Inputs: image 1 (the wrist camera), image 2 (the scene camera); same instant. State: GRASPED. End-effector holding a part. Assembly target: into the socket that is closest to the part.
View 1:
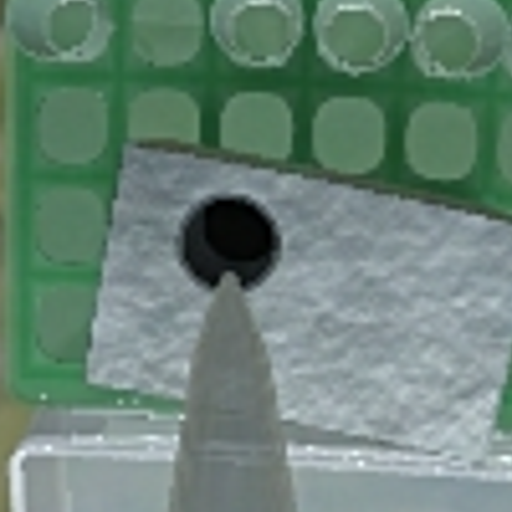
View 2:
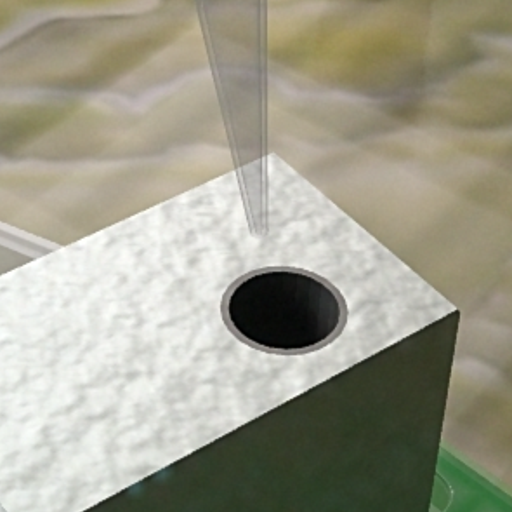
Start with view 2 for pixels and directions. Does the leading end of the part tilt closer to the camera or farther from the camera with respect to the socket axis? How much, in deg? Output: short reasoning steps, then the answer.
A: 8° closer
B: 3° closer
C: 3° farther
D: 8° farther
If it were straight, the part would be seen about 49° from end-on
It's seen about 52° from end-on
Its rear end leans 52 - 49 = 3° farther from the camera, so its leading end points closer to the camera
=> B
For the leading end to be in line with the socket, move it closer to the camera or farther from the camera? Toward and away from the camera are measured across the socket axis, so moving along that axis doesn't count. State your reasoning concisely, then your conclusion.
Leading end at (259, 232), socket at (284, 309)
Gap along the axis ≈ 9.6 mm
Pushed straight in, it lands at (255, 295)
Its miss has a component of 11.8 px farther from the camera
Scale that way ≈ 6.09 px/mm
Offset = 11.8 / 6.09 = 1.9 mm
=> closer
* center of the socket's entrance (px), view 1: (228, 244)
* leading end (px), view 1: (229, 279)
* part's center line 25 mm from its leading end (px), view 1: (229, 333)
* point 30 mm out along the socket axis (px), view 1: (214, 265)
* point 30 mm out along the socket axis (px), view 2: (300, 99)
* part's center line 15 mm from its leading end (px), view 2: (245, 122)
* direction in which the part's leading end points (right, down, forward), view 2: [0.11, 0.82, 0.57]
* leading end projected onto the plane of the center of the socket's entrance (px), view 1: (232, 272)
